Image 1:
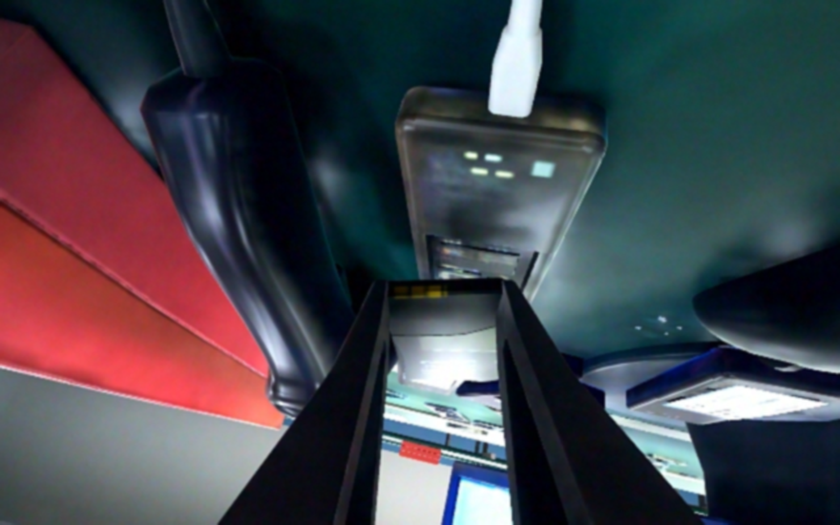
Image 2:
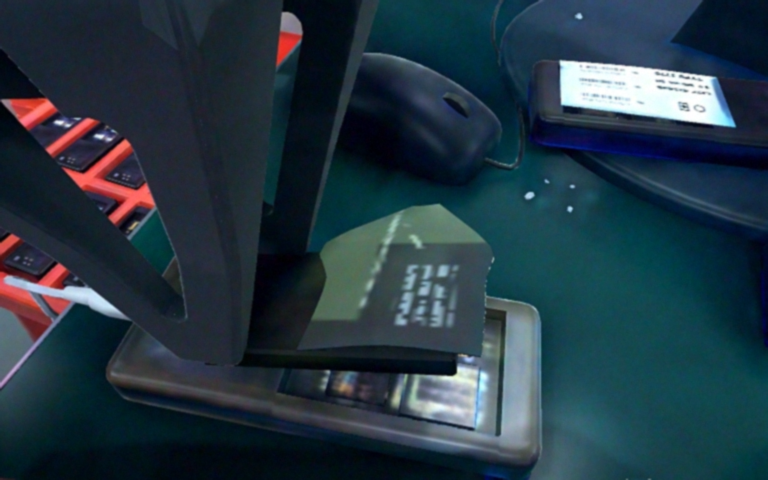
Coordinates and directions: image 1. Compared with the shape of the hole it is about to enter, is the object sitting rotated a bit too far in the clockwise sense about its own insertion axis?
No

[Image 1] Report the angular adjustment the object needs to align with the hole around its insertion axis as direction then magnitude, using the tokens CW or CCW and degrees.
CW 1.8

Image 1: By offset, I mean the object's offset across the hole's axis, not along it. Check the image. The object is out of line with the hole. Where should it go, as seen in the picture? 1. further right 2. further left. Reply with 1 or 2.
1

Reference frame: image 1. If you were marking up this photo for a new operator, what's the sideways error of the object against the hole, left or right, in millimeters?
Left, 8 mm

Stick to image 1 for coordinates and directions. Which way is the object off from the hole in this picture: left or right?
left

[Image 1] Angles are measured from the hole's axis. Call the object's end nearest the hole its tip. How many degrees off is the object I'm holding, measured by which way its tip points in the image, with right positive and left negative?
-11.4°

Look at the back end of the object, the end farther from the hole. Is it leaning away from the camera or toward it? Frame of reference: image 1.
Toward it

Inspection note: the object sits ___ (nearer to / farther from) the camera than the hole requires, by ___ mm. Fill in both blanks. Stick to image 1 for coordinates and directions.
Nearer to, 12 mm
